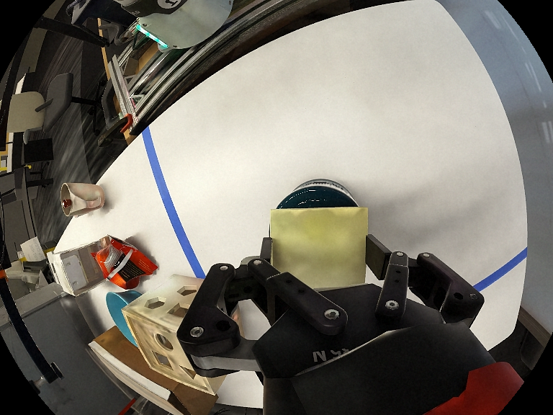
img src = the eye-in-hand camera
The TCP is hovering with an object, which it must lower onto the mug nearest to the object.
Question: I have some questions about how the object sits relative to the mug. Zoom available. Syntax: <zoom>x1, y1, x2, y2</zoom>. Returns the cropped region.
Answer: <zoom>250, 140, 450, 340</zoom>
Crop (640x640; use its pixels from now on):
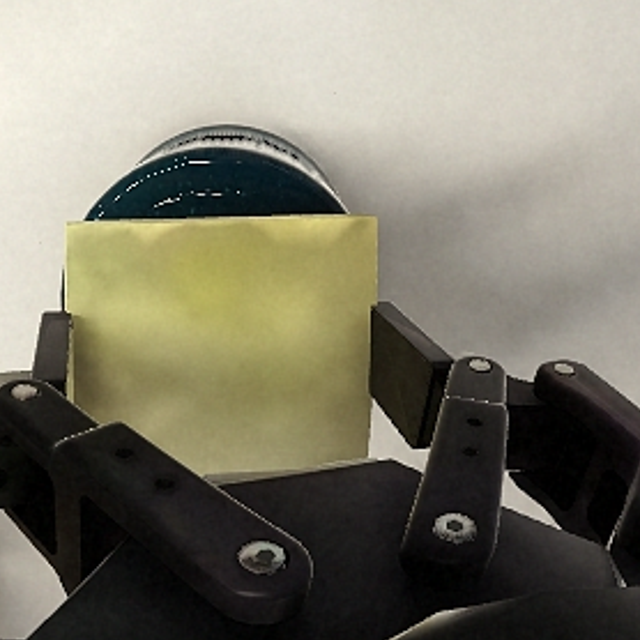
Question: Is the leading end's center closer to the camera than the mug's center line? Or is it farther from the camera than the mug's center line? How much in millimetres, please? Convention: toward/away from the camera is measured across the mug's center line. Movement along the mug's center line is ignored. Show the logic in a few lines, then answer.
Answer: Leading end at [216, 370], mug at [215, 313]
Gap along the axis ≈ 28.6 mm
Pushed straight on, it lands at [221, 333]
Its miss has a component of 18.9 px farther from the camera
Scale that way ≈ 3.22 px/mm
Offset = 18.9 / 3.22 = 5.9 mm
=> farther, 5.9 mm
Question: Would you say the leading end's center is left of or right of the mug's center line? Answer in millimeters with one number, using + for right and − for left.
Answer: 2.8
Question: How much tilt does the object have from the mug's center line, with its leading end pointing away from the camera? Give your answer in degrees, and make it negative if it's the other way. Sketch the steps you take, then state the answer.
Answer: Leading end at [216, 370]
10 mm back along its center line: [223, 378]
If it were straight, that would be at [214, 386]
The difference has a component of 8.0 px closer to the camera
At about 3.79 px/mm, that's 8.0 / 3.79 = 2.1 mm
Its back end leans asin(2.1 / 10) = 12° that way, so its leading end points farther from the camera
=> 12
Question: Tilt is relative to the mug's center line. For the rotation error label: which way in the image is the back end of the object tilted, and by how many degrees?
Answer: Right, 11°
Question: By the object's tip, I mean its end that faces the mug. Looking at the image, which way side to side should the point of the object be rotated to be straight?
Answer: Right
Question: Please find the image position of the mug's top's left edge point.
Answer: [61, 288]
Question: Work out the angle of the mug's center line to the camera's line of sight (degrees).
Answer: 18°
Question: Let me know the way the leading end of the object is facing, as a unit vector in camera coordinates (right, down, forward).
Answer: [0.03, 0.02, 1.00]
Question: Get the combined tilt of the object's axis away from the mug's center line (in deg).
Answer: 17°
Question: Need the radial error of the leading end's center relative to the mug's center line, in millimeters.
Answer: 6.5 mm
